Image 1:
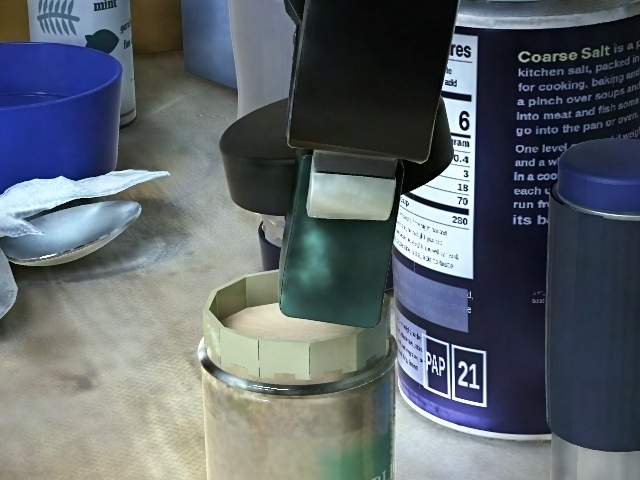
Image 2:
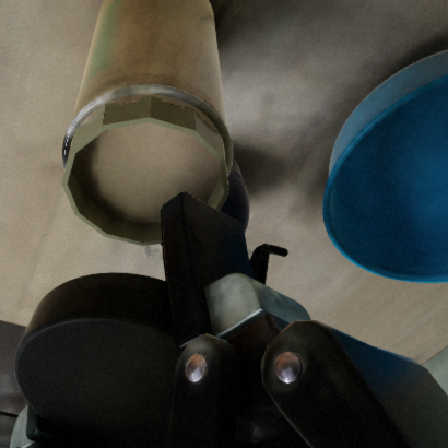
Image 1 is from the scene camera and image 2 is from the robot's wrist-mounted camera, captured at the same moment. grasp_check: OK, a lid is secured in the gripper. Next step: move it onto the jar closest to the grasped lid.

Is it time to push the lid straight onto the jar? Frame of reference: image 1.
Not yet. Swing the lid's tail end 10° right, pivoting on its leading end. Move the lid 10.7 mm left and 14.7 mm to the far side. Then slide it straight on.
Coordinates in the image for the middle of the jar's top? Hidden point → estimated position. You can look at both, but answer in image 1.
[296, 303]
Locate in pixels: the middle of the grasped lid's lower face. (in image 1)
[342, 173]
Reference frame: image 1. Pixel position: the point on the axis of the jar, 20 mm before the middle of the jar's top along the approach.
[295, 224]
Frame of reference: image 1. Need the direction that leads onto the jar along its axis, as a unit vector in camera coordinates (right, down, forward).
[0.01, 0.93, 0.37]
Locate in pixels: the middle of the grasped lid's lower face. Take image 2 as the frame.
[133, 349]
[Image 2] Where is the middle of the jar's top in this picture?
[145, 188]
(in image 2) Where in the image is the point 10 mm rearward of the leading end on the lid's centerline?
[124, 384]
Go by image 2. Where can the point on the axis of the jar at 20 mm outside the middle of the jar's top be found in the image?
[141, 243]
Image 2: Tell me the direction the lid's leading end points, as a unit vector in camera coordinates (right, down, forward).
[0.20, -0.60, 0.78]
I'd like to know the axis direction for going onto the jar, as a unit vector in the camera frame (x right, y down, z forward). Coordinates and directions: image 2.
[0.06, -0.69, 0.72]
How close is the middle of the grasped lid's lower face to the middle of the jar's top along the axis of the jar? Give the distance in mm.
37.5 mm
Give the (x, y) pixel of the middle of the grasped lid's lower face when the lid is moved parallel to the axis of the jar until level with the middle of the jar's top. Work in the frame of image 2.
[141, 236]
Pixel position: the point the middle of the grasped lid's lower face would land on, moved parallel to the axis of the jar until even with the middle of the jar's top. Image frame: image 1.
[343, 329]
